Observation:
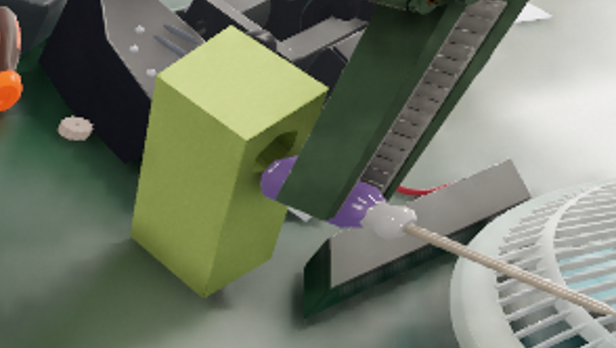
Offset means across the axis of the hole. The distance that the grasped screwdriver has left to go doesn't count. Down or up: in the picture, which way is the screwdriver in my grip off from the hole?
down
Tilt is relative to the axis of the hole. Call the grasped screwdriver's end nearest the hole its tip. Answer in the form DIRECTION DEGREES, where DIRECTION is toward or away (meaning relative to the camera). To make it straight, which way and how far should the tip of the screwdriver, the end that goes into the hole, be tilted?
toward 5
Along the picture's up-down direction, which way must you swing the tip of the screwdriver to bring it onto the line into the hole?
Upward
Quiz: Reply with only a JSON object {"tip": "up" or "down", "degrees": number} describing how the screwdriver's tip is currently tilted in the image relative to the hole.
{"tip": "down", "degrees": 9}
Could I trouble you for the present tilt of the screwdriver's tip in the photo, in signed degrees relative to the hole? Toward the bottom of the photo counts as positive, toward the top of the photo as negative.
+9°
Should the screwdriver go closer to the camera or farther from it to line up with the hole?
Closer
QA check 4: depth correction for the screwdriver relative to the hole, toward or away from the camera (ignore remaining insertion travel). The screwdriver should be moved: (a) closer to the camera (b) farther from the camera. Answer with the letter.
a
